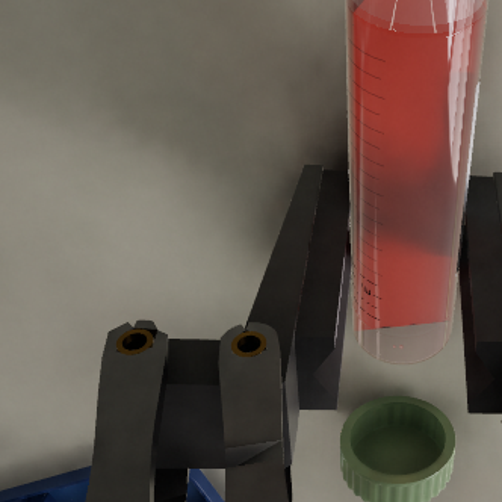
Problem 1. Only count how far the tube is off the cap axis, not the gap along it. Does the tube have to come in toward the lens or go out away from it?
in

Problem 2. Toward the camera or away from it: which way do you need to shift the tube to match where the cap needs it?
Toward

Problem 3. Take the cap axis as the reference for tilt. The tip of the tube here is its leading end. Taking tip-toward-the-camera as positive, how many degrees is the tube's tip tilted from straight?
-12.5 degrees
